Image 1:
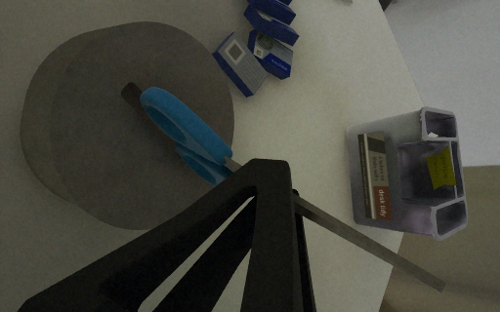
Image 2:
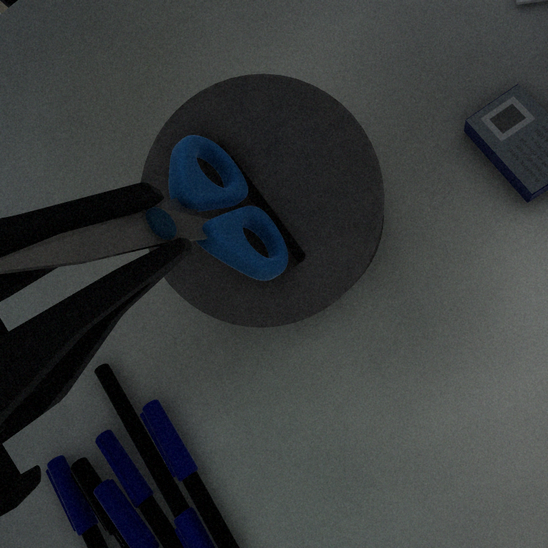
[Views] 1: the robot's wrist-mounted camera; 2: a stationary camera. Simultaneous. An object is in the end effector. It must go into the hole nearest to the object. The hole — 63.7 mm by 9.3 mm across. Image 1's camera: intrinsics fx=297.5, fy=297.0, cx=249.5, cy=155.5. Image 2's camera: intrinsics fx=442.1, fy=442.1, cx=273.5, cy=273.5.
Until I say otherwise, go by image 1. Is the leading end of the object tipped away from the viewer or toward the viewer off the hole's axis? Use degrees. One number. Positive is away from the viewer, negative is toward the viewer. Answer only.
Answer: 5.0
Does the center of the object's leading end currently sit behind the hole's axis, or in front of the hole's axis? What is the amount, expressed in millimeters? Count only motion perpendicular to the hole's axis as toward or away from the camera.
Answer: In front, 0.4 mm
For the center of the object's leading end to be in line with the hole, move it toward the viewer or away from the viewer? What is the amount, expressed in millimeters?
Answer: Away, 0.4 mm
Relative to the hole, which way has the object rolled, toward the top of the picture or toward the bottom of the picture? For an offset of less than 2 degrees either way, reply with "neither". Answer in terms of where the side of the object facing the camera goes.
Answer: Up
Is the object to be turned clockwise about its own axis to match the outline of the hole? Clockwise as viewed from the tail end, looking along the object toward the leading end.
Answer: No
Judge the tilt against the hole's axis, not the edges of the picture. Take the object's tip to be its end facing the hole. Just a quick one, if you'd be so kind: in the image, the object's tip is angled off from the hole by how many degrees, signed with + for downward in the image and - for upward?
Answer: -10.2°
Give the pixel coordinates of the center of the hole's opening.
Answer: [166, 131]
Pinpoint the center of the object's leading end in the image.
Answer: [169, 131]
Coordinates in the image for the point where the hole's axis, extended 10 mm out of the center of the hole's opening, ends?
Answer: [177, 133]
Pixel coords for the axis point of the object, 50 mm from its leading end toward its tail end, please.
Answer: [227, 164]
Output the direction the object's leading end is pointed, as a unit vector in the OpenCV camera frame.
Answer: [-0.67, -0.33, 0.67]
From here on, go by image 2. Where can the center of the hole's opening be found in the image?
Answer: [255, 204]
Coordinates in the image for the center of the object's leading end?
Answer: [253, 203]
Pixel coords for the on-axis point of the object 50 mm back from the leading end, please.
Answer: [196, 216]
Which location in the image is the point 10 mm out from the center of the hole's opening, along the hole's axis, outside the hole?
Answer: [249, 203]
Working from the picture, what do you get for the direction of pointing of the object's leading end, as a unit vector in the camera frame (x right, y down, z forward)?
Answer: [0.32, -0.23, 0.92]
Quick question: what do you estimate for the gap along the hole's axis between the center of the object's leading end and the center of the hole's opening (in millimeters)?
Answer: 3.1 mm
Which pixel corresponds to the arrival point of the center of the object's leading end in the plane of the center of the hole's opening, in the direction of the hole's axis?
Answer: [254, 203]
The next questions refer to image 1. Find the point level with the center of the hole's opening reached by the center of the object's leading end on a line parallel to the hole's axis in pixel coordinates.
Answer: [165, 131]
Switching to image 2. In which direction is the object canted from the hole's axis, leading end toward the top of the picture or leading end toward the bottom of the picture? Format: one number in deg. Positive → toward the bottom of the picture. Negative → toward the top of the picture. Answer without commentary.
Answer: -7.8
